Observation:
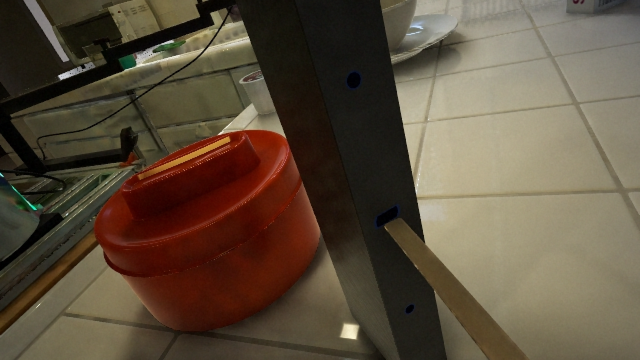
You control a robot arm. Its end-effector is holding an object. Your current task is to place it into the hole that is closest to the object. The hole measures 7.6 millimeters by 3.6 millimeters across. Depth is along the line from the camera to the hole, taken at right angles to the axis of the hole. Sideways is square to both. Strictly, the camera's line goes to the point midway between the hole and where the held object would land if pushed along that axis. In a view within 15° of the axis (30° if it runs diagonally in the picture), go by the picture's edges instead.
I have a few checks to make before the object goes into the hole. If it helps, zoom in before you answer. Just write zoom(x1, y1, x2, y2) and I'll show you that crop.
zoom(360, 170, 490, 300)
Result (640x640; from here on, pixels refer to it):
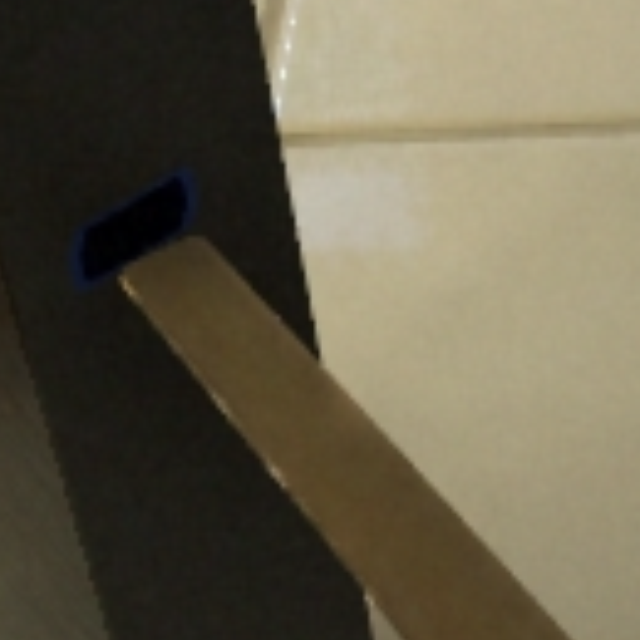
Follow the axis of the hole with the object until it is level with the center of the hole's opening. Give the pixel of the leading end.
(128,234)
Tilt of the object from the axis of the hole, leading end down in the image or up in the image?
up
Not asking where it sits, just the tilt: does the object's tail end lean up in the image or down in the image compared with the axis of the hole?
down
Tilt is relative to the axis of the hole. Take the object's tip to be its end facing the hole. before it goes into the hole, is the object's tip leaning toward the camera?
no
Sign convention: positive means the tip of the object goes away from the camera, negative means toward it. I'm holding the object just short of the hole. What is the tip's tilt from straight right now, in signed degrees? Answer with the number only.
8
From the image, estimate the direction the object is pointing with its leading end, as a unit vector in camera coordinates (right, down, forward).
[-0.23, -0.41, 0.88]
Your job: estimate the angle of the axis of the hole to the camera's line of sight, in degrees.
46°
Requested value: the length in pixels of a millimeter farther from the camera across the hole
12.3
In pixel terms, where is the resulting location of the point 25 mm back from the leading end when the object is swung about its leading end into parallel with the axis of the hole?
(494,506)
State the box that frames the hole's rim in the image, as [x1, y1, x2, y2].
[80, 178, 186, 280]
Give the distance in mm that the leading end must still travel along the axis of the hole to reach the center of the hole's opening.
3 mm
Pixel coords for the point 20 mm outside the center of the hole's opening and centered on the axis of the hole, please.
(376,408)
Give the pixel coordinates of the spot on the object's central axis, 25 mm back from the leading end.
(388,547)
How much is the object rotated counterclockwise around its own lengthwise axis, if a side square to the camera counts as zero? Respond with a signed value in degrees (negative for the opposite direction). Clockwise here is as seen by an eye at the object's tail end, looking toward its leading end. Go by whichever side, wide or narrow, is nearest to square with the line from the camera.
-16
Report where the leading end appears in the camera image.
(161,258)
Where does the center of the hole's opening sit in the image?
(134,229)
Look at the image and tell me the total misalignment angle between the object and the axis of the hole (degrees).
13°
